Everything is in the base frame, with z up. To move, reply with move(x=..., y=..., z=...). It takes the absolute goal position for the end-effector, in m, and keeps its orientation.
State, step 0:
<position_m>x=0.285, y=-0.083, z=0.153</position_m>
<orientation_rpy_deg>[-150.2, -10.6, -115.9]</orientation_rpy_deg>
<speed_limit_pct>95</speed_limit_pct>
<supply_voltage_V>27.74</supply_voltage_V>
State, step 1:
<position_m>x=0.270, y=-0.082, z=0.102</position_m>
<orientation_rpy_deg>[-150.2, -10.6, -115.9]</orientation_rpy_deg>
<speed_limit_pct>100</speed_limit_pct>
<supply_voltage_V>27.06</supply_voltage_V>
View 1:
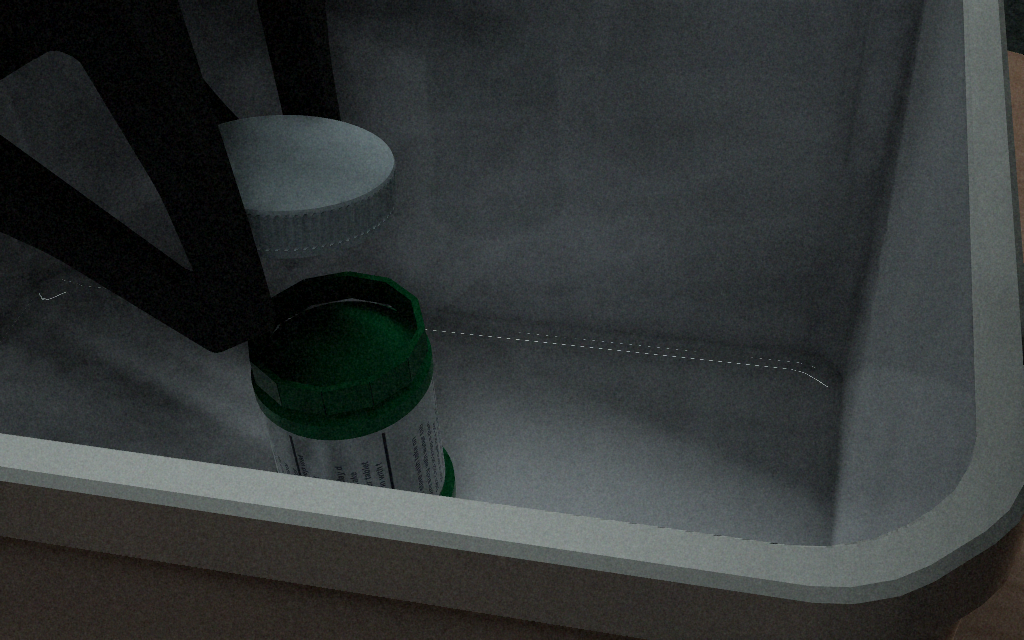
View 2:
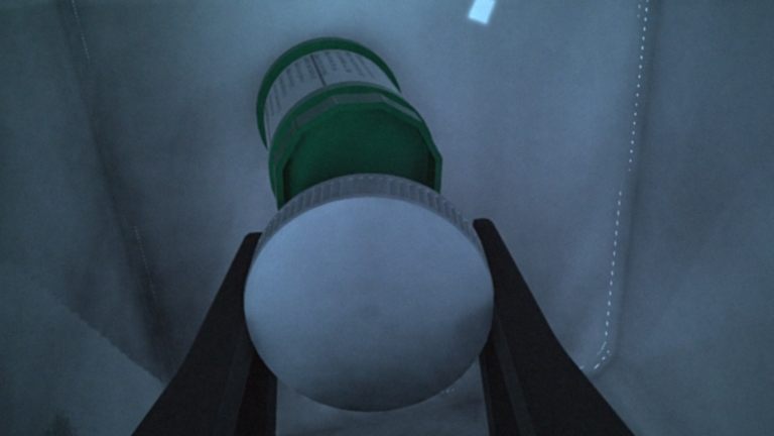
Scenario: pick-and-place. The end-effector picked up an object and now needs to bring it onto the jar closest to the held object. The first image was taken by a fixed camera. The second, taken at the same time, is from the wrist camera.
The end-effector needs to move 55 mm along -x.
move(x=0.215, y=-0.082, z=0.102)
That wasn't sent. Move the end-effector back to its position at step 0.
move(x=0.285, y=-0.083, z=0.153)
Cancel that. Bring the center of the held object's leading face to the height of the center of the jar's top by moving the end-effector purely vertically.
move(x=0.270, y=-0.082, z=0.075)
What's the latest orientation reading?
[-150.2, -10.6, -115.9]
